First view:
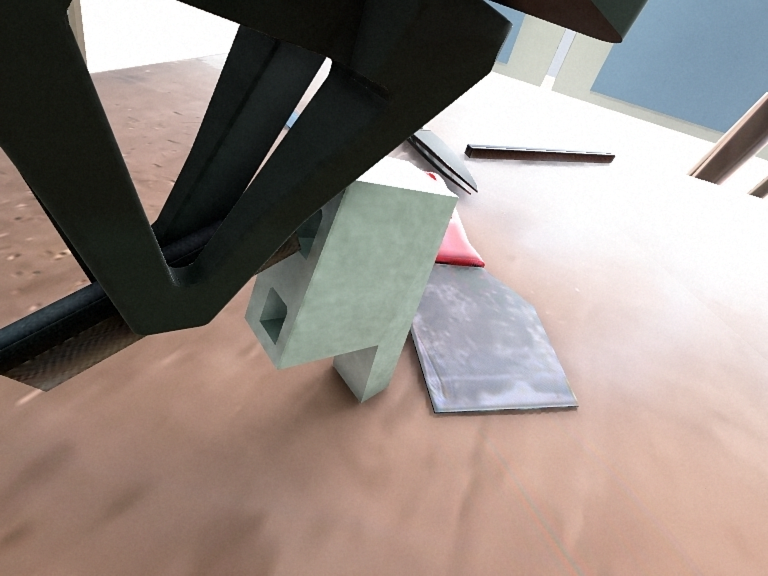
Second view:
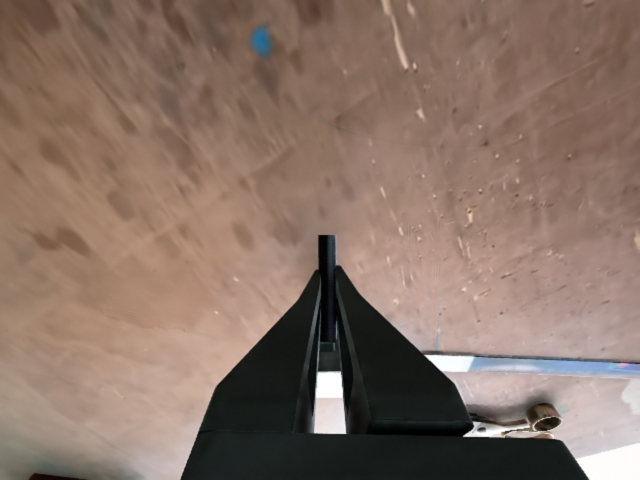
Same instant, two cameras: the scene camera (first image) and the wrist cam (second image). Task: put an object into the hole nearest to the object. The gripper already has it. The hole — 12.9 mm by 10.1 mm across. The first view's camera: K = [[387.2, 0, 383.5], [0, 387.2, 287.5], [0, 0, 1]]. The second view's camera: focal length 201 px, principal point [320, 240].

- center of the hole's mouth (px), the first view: [304, 225]
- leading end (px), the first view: [286, 221]
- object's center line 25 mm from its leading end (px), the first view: [180, 275]
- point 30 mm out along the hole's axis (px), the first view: [162, 218]
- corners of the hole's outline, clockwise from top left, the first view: [302, 190], [324, 212], [306, 260], [286, 237]
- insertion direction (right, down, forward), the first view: [0.70, -0.07, 0.71]
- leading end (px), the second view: [328, 336]
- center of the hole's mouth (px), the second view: [325, 340]
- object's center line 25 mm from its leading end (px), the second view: [328, 292]
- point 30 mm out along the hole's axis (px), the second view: [325, 308]
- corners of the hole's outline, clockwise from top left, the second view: [316, 329], [333, 329], [335, 351], [316, 352]
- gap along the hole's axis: 3.9 mm
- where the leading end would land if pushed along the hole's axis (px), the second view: [328, 340]
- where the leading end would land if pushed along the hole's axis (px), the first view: [301, 221]
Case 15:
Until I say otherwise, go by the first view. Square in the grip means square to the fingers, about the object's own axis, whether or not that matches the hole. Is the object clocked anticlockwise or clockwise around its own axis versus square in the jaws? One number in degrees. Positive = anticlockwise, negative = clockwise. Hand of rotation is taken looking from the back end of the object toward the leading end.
-6.6
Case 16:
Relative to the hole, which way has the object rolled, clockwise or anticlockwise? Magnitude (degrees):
8.5 degrees clockwise
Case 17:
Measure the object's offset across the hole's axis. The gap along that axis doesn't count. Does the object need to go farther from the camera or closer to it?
Closer to the camera, by 1.3 mm.
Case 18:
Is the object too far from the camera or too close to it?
Too far from the camera, by 1.3 mm.
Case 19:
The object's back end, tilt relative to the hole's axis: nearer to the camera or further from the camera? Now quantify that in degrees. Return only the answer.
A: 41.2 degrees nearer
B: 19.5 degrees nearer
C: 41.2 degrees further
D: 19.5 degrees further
D
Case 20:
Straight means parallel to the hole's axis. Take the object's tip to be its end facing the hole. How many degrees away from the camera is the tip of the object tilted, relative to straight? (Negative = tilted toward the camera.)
-19.5°
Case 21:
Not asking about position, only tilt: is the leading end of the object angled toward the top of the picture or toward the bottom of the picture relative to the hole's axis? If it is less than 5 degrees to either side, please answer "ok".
up
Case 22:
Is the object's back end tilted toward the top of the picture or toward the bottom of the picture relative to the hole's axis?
down
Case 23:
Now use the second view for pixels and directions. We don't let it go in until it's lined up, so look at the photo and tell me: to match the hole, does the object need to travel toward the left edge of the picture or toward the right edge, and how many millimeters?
Toward the left edge, 1.5 mm
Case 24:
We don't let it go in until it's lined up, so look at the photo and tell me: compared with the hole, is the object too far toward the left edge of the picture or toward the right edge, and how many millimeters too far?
Toward the right edge, 1.5 mm
